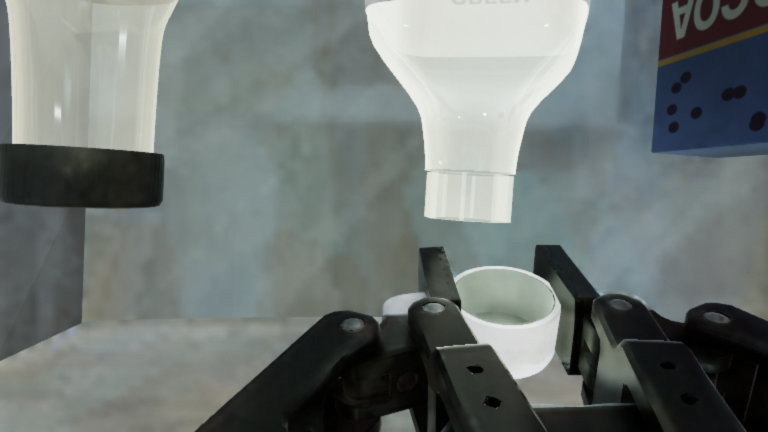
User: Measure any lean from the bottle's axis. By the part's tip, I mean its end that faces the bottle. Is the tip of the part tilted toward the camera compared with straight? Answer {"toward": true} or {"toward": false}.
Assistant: {"toward": true}
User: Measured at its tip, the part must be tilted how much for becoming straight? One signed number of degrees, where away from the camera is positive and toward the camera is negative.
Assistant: +23°
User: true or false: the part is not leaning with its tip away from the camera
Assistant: true
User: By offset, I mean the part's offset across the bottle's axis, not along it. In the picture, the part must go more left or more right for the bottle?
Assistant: More left
